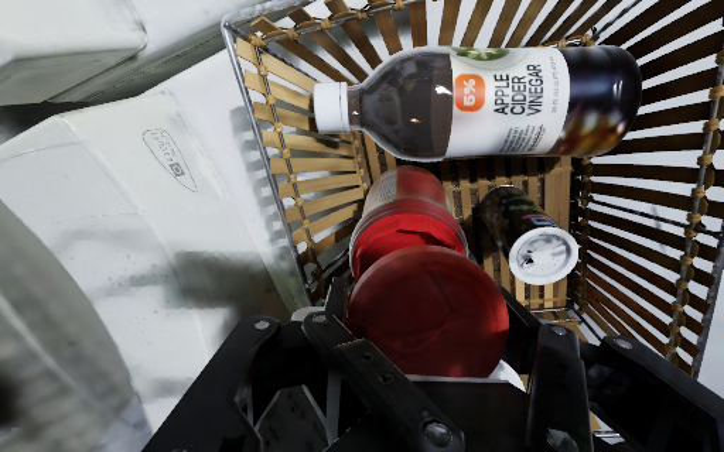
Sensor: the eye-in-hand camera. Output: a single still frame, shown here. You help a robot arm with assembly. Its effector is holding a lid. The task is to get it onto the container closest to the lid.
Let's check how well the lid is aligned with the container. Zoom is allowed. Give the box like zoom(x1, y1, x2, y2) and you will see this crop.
zoom(310, 180, 570, 440)
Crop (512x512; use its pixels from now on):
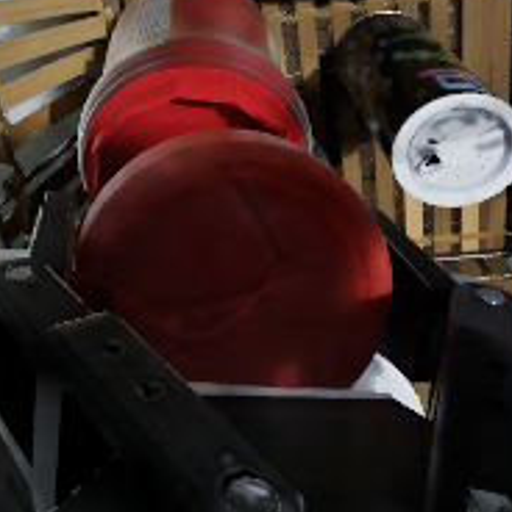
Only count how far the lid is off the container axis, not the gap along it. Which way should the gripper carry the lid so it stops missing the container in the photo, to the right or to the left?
It should carry it to the left.
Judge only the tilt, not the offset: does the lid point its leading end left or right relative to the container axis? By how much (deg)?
left, 8 degrees
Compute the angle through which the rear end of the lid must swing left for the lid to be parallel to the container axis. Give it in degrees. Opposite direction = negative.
8
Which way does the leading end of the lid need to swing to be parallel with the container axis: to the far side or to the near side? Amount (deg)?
near side, 13 degrees
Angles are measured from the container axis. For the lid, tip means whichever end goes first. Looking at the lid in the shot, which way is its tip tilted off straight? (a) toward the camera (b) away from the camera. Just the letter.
b
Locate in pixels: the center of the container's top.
(192, 190)
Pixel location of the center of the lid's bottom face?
(222, 272)
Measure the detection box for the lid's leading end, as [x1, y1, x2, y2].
[74, 127, 371, 405]
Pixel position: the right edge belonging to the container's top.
(303, 188)
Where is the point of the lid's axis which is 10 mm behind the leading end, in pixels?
(231, 293)
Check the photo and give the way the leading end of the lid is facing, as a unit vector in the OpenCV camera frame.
[0.01, -0.17, 0.99]
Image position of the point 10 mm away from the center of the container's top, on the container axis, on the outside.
(192, 211)
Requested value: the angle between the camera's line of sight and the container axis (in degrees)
32 degrees
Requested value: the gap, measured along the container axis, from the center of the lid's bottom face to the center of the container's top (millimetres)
36.4 mm
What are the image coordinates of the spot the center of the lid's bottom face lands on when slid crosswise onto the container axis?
(193, 278)
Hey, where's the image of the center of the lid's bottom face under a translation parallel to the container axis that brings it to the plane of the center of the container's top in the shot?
(216, 184)
